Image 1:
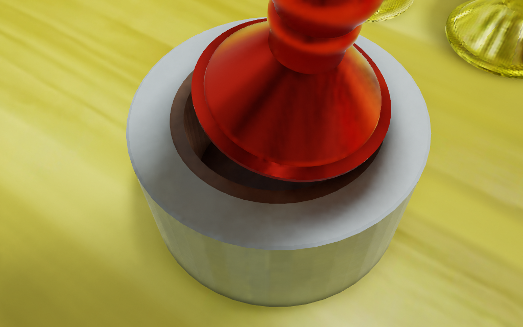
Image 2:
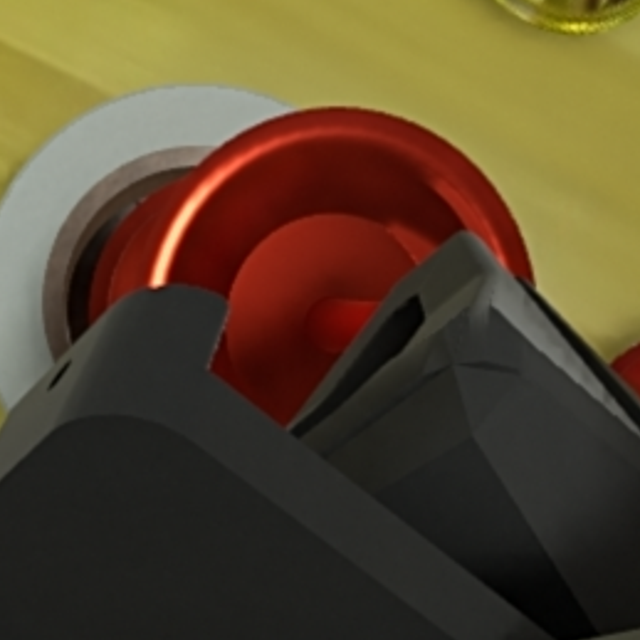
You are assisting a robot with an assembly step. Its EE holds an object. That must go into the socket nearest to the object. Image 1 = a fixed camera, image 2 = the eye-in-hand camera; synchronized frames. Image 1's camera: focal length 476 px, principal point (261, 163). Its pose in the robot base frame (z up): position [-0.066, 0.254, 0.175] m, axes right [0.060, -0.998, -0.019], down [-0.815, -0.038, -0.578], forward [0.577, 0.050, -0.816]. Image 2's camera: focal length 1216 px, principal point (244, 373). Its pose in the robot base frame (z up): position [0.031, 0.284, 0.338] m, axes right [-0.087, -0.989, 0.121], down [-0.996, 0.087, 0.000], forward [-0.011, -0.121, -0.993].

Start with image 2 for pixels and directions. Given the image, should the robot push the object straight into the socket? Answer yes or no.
No. Swing the object's tail end 9° to the left and 4° toward the top of the picture, pivoting on its leading end. Move the object 5.2 mm to the left and 3.1 mm toward the top of the picture. Then guide it straight in.
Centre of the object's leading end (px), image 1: (292, 94)
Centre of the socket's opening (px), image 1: (277, 111)
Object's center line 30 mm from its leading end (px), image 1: (311, 25)
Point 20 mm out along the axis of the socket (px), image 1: (277, 68)
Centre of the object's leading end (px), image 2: (228, 313)
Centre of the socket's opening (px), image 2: (201, 303)
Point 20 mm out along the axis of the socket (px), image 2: (209, 298)
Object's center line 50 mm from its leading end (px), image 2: (298, 321)
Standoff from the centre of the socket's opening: 12.3 mm
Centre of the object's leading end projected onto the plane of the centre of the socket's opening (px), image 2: (223, 316)
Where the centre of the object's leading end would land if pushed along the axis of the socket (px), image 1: (290, 119)
